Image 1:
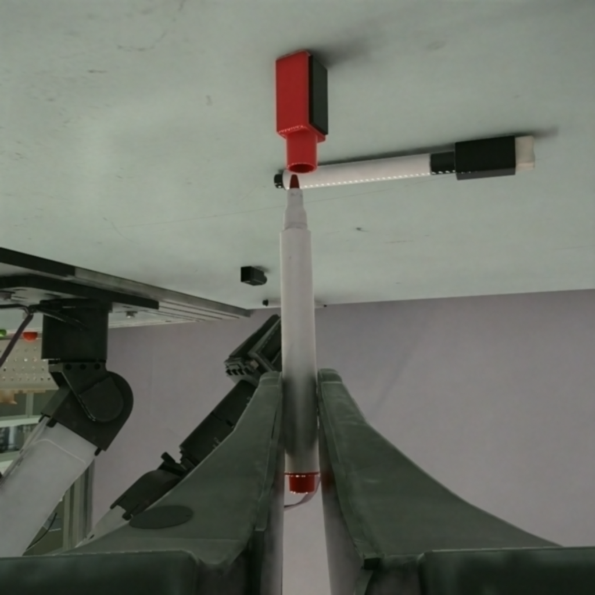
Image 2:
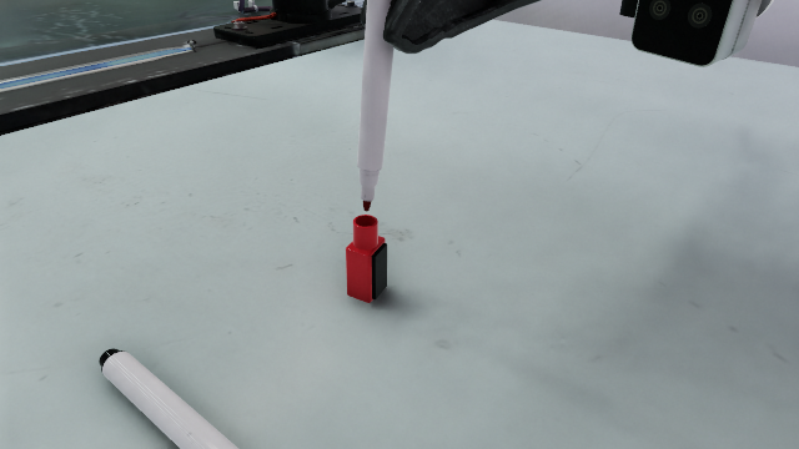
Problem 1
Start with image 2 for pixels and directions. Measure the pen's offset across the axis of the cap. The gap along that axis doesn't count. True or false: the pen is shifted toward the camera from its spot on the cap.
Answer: False
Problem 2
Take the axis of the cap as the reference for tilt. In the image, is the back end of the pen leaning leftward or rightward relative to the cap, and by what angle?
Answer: Rightward, 5°
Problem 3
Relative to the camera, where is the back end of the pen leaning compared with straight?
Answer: Away from the camera
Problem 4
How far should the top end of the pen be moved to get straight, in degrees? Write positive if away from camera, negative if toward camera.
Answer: -2°
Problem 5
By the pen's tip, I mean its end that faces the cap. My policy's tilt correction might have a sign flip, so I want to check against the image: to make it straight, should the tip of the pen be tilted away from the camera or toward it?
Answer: The tip should be tilted away from the camera.
